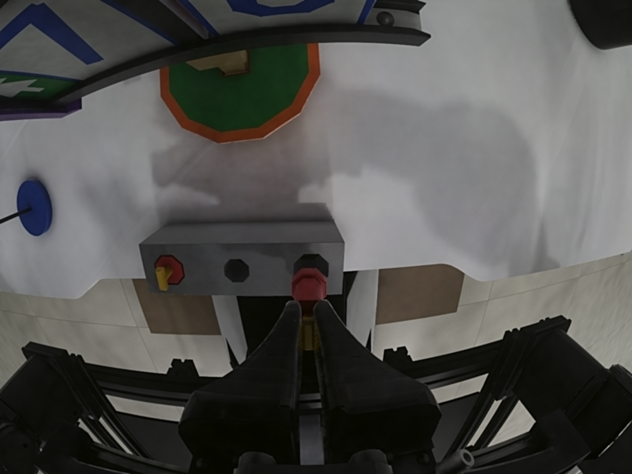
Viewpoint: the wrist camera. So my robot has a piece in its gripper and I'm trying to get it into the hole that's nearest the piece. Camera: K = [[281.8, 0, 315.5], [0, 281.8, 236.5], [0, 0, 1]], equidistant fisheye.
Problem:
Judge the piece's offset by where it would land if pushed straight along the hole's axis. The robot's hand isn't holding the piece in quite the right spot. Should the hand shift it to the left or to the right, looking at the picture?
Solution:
It should shift it to the right.

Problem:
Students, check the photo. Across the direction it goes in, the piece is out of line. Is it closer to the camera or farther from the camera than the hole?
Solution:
Farther

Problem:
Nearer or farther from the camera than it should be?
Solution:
farther

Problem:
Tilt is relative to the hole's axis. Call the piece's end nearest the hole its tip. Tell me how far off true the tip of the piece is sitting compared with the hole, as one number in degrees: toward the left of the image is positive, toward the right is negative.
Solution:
-3°

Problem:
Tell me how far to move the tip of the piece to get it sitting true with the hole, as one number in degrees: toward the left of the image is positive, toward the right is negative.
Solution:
3°

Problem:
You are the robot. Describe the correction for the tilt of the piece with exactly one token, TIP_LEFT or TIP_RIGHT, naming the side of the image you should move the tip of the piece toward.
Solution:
TIP_LEFT

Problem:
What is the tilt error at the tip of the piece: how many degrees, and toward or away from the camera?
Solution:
5° away from the camera
